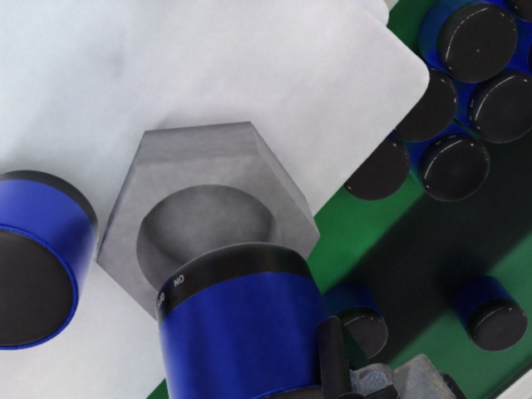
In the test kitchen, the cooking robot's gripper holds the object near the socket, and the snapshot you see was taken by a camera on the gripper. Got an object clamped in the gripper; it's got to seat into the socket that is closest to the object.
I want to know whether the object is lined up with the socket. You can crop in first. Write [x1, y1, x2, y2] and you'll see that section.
[70, 69, 400, 399]
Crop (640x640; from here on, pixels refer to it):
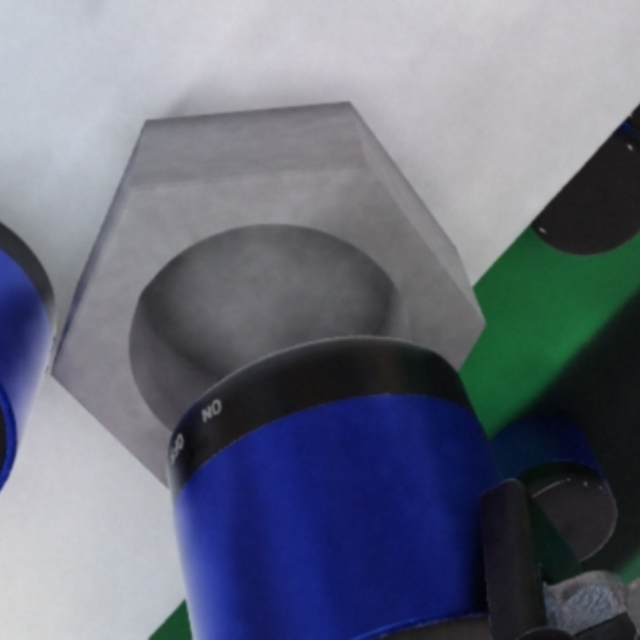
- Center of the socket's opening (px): (271,350)

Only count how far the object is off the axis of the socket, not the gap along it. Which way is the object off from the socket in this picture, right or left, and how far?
Right, 8 mm

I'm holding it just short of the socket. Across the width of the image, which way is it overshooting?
To the right.
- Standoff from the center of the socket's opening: 26 mm
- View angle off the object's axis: 60°
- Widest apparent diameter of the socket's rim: 282 px
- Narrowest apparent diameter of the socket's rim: 239 px
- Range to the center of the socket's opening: 22.9 cm

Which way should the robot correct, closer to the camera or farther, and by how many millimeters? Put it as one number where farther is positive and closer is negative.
+1 mm

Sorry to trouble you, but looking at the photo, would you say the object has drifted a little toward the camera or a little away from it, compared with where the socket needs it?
toward
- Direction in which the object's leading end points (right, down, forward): [-0.28, -0.75, 0.60]
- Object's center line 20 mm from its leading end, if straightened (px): (319,480)
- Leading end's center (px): (313,414)

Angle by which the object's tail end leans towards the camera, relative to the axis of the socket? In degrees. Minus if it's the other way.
-24
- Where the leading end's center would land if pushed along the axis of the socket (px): (306,345)
